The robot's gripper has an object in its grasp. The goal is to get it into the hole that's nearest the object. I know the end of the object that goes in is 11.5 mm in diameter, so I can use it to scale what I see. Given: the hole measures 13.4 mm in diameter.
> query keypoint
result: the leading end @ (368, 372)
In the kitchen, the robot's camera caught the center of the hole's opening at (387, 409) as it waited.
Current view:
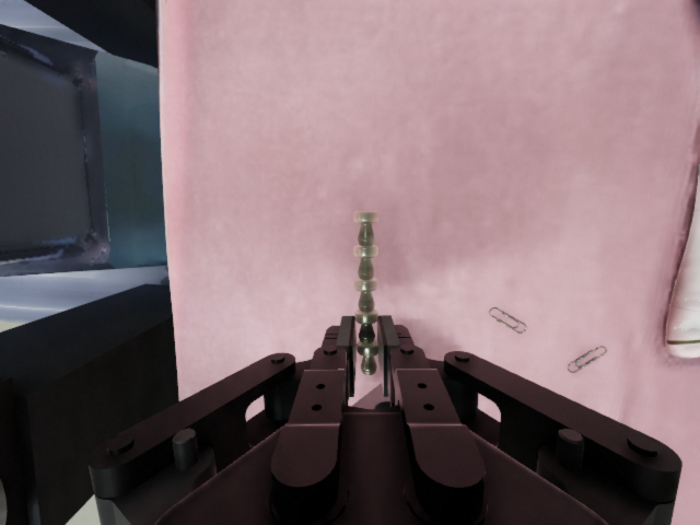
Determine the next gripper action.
Move the object 9.1 mm right and 2.0 mm to the far side. Then push it straight in.
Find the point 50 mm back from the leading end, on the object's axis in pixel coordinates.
(367, 276)
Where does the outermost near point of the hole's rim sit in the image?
(388, 417)
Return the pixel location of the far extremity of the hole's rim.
(387, 401)
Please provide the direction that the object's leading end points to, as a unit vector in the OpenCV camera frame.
[0.03, 0.99, 0.16]
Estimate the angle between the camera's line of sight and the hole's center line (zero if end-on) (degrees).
56°
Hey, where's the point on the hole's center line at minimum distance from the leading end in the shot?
(386, 370)
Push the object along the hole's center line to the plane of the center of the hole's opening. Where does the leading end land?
(370, 411)
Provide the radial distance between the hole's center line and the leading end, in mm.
9.3 mm
